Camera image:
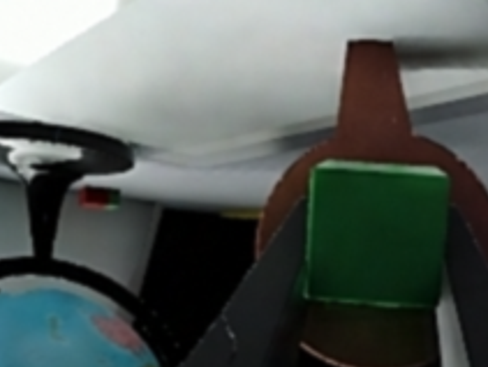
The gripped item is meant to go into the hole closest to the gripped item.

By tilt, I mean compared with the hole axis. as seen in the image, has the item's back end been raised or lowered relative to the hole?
it's been lowered.
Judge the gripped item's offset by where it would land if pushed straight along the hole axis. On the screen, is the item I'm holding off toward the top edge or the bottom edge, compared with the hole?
top
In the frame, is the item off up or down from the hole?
up
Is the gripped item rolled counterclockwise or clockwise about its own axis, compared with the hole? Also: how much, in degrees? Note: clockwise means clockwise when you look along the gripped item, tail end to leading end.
clockwise, 6.8°
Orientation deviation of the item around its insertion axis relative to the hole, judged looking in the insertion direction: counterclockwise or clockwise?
clockwise
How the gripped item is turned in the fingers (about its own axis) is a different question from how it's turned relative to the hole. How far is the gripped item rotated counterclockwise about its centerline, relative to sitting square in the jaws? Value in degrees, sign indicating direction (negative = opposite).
-0.8
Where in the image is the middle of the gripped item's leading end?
(378, 218)
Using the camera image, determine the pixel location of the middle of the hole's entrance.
(379, 250)
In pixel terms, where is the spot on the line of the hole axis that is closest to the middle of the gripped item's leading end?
(379, 249)
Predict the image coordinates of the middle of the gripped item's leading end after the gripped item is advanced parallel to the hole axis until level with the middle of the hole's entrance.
(378, 221)
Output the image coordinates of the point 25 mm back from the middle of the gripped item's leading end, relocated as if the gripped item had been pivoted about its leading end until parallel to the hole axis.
(378, 208)
